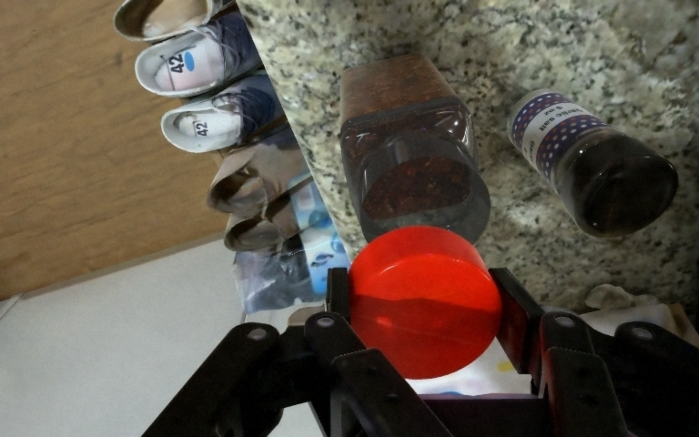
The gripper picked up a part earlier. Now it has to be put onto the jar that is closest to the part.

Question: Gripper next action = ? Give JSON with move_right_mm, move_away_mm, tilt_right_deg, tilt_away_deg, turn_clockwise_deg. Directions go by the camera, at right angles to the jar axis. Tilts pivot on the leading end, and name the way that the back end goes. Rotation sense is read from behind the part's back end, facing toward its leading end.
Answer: {"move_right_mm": 10.7, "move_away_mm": -23.8, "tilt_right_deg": -2, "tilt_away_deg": 6, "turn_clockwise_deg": 0}
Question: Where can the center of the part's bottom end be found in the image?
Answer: [414, 287]
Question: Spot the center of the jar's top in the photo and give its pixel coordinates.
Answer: [425, 216]
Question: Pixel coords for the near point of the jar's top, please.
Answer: [411, 158]
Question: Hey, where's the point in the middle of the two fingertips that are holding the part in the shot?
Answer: [414, 286]
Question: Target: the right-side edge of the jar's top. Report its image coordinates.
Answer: [491, 200]
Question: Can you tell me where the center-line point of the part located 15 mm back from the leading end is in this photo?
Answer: [421, 311]
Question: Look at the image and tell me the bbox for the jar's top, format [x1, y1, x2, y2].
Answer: [359, 156, 490, 267]
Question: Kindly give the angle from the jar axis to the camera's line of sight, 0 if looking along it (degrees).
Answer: 33.8
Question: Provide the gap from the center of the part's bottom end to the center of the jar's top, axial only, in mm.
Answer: 11.4
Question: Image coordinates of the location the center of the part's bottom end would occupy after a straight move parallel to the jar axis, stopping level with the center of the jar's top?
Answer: [410, 269]
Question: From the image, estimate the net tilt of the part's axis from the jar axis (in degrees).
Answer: 6.5
